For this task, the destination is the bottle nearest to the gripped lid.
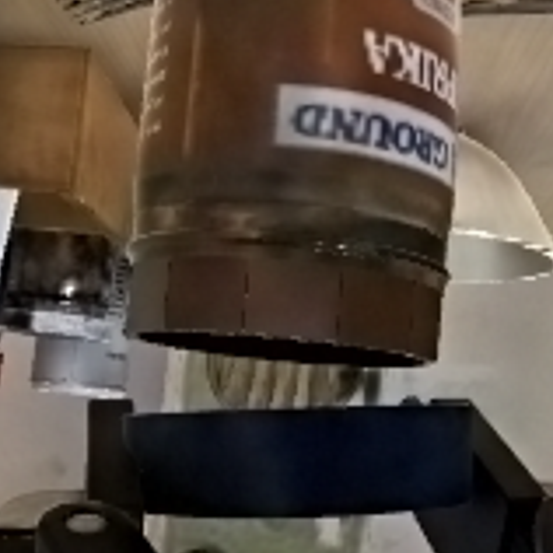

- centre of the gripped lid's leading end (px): (297, 412)
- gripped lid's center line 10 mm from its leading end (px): (298, 481)
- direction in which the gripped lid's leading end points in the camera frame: [0.00, -0.98, 0.18]
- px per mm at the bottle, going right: 7.0
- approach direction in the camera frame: [0.12, -0.98, 0.14]
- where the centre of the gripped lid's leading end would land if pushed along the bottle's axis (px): (303, 356)
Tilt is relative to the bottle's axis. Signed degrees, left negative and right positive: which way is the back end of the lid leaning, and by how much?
+7°
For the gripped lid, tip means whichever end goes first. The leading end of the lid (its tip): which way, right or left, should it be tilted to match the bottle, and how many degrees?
Right, 7°
